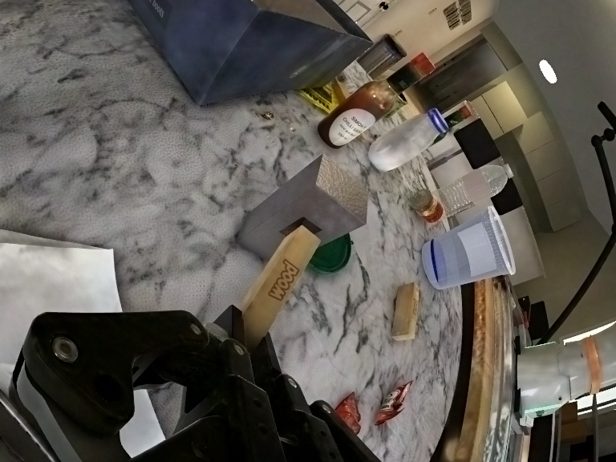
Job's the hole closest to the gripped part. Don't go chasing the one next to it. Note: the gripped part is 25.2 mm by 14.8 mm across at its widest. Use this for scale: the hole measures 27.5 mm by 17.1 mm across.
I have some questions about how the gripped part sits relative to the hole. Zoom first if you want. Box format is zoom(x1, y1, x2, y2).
zoom(170, 150, 400, 380)
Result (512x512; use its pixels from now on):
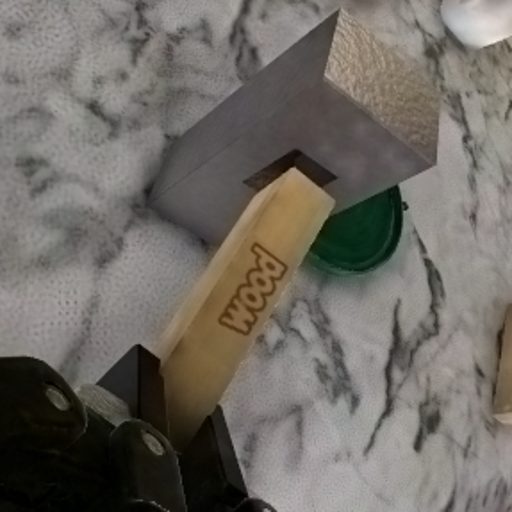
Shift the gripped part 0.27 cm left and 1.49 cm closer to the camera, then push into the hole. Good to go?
Not yet. That move goes the wrong way. Tilt the gripped part's rear end 16° right and 3° closer to the camera, pivoting on its leading end. Turn it 9° clockwise, as seen from its rear end. Shift the gripped part 0.27 cm left and 1.49 cm farther from the camera. Then guide it straight in.
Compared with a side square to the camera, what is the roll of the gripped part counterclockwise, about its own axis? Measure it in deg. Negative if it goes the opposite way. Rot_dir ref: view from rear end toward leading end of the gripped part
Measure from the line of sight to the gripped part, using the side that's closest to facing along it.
-13
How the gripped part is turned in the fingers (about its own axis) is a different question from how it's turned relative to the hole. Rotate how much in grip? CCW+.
-10°
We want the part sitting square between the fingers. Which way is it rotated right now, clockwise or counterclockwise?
Right now it's rotated counterclockwise, by 10°.
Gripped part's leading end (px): [294, 197]
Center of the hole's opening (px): [288, 180]
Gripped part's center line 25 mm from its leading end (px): [248, 269]
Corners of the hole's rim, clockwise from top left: [241, 182], [295, 147], [339, 177], [282, 208]
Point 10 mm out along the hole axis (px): [282, 206]
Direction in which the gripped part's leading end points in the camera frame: [0.45, -0.72, 0.53]
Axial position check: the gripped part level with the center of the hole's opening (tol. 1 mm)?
No
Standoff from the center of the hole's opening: 1.60 cm
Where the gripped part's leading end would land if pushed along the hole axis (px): [304, 153]
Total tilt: 16°
